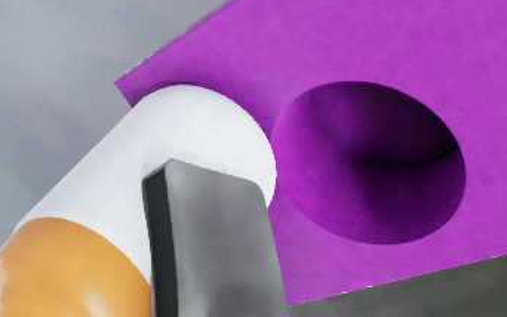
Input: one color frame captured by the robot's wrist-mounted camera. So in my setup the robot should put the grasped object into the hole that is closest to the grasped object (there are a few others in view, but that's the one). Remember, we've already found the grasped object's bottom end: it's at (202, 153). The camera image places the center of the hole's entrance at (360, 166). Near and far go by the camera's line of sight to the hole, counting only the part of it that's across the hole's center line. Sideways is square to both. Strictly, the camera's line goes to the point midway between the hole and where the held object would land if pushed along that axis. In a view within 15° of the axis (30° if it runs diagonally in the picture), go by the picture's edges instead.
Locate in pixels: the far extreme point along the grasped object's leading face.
(175, 202)

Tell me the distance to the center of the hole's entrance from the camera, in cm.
12.3 cm

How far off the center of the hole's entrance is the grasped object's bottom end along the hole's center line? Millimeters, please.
1.7 mm

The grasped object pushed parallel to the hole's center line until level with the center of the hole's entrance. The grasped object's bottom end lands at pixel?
(205, 149)

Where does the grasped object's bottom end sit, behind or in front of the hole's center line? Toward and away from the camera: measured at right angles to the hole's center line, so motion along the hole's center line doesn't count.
behind

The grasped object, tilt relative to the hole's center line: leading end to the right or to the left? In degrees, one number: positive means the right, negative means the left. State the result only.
0

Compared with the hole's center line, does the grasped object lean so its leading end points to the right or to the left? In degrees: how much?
0°
